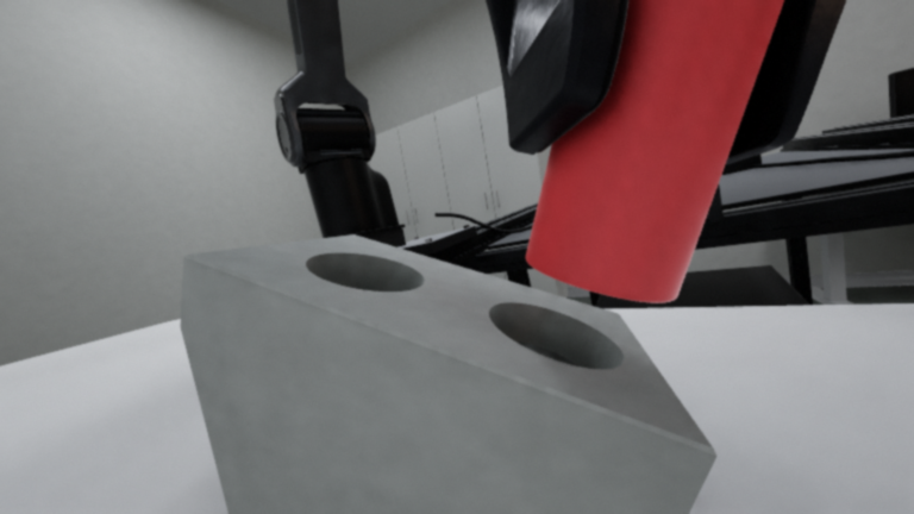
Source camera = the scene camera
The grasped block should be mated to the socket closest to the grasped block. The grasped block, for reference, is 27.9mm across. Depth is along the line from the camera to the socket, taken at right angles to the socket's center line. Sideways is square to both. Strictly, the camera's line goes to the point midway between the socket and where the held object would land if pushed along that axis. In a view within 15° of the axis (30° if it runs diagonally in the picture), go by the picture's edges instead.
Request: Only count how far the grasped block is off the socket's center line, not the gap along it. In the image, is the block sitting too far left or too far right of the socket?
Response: Right
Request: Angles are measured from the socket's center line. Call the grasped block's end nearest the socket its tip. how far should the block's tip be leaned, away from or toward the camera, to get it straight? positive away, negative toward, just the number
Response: -3°
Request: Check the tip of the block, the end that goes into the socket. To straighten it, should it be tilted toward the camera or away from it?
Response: Toward the camera
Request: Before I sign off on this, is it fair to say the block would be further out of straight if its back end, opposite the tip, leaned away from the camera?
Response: No
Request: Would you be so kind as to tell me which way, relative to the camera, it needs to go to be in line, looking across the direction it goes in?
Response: Away from the camera
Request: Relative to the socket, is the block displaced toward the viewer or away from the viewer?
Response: Toward the viewer
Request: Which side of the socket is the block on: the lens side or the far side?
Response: the lens side
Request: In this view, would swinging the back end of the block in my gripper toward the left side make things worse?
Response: Yes
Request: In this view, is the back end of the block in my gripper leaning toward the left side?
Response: Yes
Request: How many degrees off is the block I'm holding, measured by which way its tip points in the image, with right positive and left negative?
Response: 2°
